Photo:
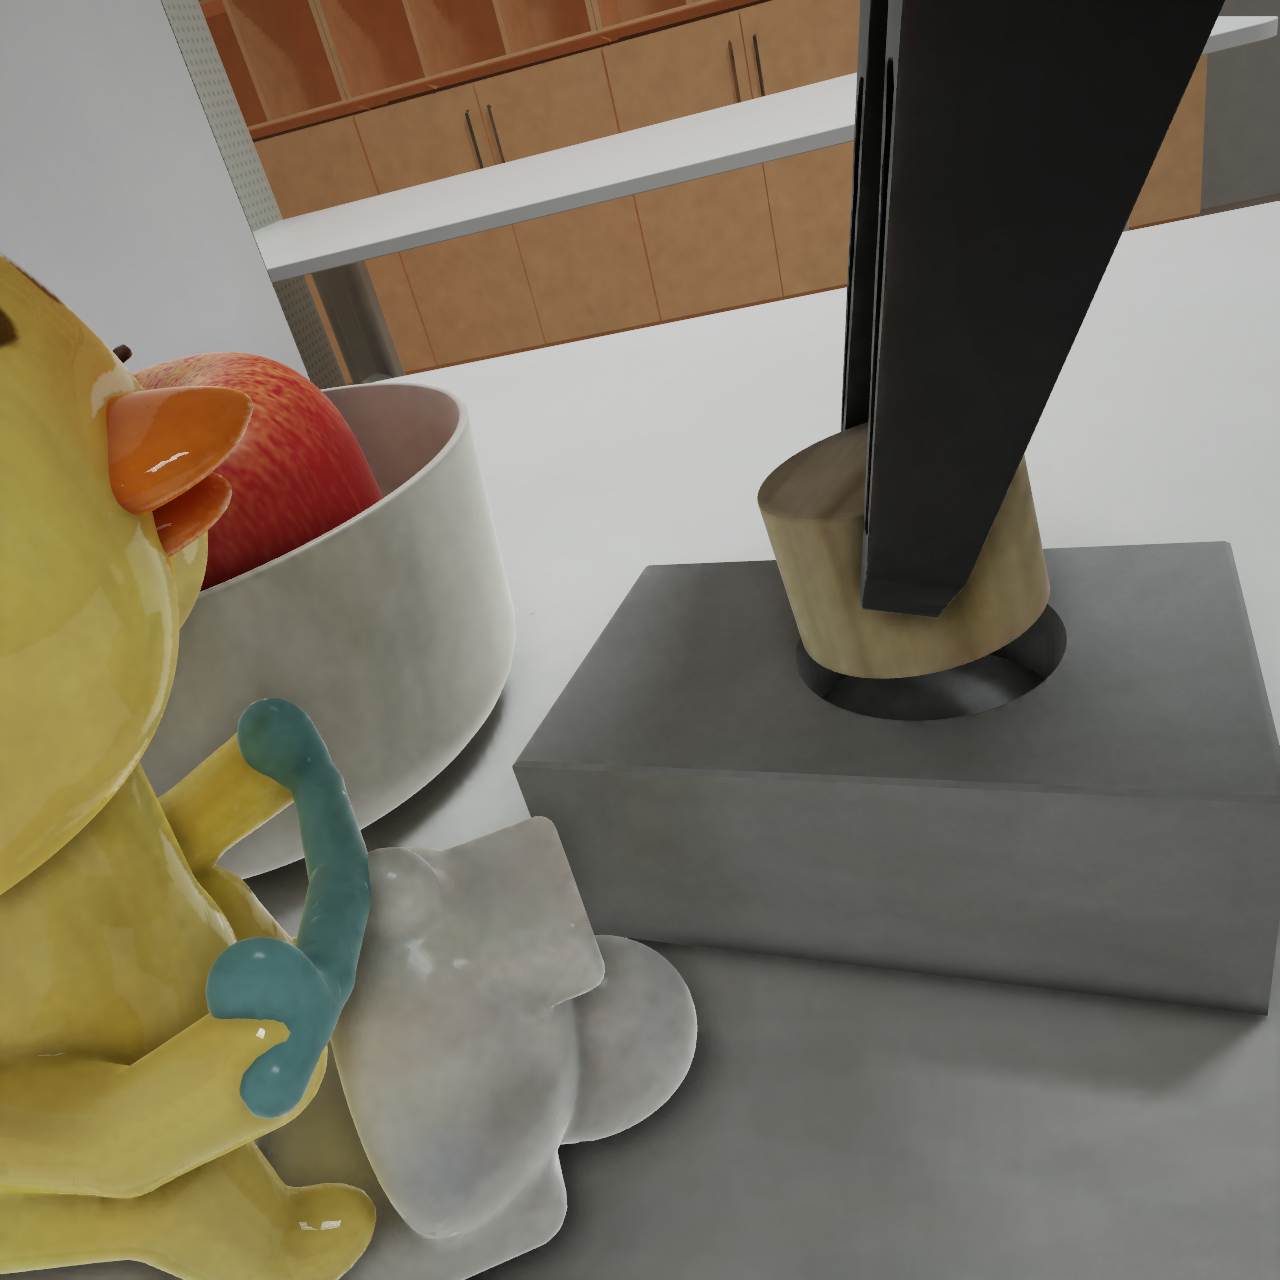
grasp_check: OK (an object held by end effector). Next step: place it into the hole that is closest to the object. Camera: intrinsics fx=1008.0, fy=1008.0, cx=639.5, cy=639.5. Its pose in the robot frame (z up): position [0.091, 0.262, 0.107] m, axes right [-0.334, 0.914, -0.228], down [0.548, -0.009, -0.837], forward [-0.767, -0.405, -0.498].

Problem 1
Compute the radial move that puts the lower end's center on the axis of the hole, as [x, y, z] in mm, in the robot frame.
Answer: [-0.5, 0.0, 0.0]
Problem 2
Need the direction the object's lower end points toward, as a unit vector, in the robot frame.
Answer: [0.02, 0.13, -0.99]
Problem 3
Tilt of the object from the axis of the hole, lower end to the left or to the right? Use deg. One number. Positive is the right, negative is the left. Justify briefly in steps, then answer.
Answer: Lower end at (921, 611)
10 mm back along its center line: (903, 543)
If it were straight, that would be at (914, 542)
The difference has a component of 10.5 px to the left
At about 8.33 px/mm, that's 10.5 / 8.33 = 1.3 mm
Its upper end leans asin(1.3 / 10) = 7° that way, so its lower end points to the right
Final answer: 7
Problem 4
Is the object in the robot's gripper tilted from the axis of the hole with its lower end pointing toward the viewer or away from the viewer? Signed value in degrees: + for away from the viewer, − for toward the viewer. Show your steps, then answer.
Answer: If it were straight, the object would be seen about 59° from end-on
It's seen about 62° from end-on
Its upper end leans 62 - 59 = 3° away from the viewer, so its lower end points toward the viewer
Final answer: -3
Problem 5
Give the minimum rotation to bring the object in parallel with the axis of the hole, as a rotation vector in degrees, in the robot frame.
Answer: [-8, 1, 0]
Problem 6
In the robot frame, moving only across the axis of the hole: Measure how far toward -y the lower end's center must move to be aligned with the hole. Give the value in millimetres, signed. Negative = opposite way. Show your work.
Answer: Move to the right ≈ 0.1 mm, along [-0.17, 0.99, 0.00]
Move away from the viewer ≈ 0.5 mm, along [-0.99, -0.17, 0.00]
y: 0.1 × 0.99 + 0.5 × -0.17 = 0.0 mm
Final answer: 0.0
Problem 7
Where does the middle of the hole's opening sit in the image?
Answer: (925, 641)
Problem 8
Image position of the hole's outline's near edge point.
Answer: (933, 720)
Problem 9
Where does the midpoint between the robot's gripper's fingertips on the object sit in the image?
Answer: (881, 548)
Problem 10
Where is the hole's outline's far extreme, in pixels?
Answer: (918, 577)
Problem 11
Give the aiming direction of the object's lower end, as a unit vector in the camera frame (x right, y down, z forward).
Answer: [0.34, 0.84, 0.42]
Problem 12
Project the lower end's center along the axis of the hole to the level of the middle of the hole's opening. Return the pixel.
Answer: (924, 643)
